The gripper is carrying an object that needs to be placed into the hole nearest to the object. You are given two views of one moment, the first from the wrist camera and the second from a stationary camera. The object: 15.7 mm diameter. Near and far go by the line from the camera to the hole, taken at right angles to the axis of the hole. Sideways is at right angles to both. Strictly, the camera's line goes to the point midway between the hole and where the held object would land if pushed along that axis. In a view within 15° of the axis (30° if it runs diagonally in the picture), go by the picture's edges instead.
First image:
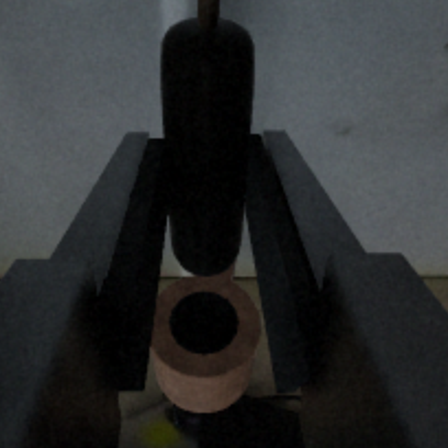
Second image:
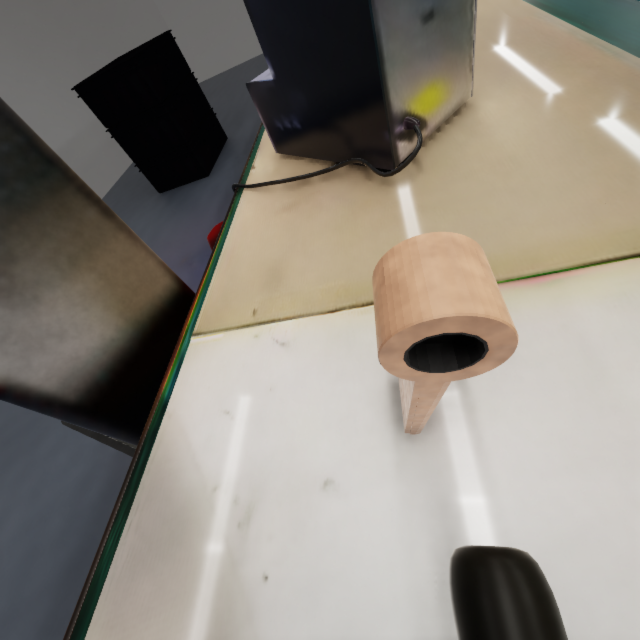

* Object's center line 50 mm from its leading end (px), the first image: (207, 52)

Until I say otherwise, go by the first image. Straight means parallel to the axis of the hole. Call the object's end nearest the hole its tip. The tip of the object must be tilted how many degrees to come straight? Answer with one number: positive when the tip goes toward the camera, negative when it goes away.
+2°

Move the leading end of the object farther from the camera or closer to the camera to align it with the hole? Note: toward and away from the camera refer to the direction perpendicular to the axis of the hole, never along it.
Farther

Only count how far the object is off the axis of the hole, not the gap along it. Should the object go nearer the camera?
No
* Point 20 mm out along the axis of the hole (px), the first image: (204, 286)
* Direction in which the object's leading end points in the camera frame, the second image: [0.06, -0.78, 0.62]
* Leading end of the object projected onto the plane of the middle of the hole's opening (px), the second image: (442, 342)
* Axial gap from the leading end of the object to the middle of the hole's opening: 4.34 cm
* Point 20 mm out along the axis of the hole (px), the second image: (460, 427)

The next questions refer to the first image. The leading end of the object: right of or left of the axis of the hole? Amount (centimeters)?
Right, 0.04 cm
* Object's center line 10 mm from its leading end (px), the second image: (507, 625)
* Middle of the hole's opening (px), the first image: (204, 321)
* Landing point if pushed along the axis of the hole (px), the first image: (205, 340)
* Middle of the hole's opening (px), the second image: (444, 354)
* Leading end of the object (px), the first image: (206, 256)
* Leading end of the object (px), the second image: (489, 547)
